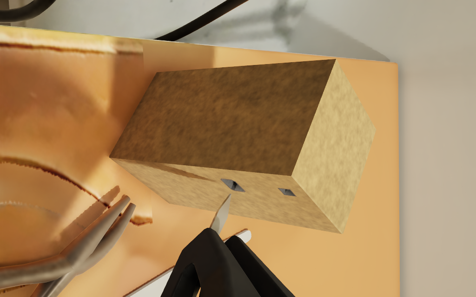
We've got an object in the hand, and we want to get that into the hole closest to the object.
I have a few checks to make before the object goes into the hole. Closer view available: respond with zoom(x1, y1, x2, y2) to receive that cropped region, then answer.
zoom(170, 140, 270, 240)
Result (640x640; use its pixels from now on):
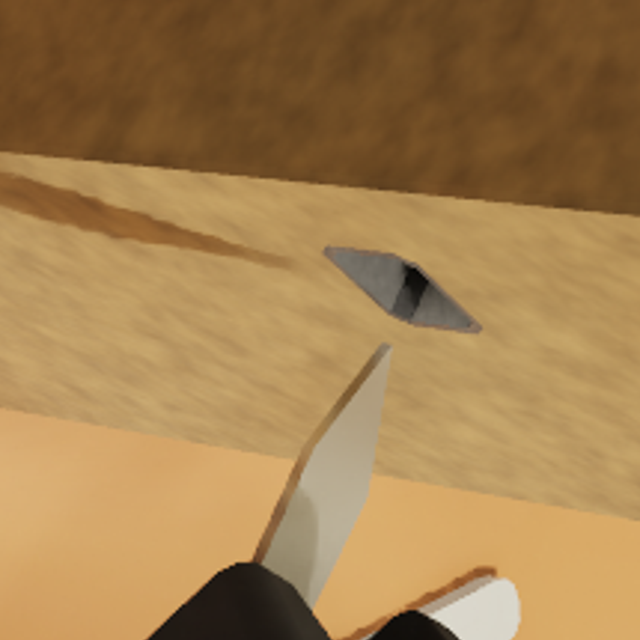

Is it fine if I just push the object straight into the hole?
Yes. It's lined up and straight, so push it straight in.

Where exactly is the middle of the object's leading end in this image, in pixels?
(388, 344)

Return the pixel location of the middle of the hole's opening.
(402, 290)

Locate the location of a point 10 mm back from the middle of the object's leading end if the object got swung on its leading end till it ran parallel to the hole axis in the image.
(319, 502)

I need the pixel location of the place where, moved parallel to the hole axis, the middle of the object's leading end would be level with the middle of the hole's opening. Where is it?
(409, 295)
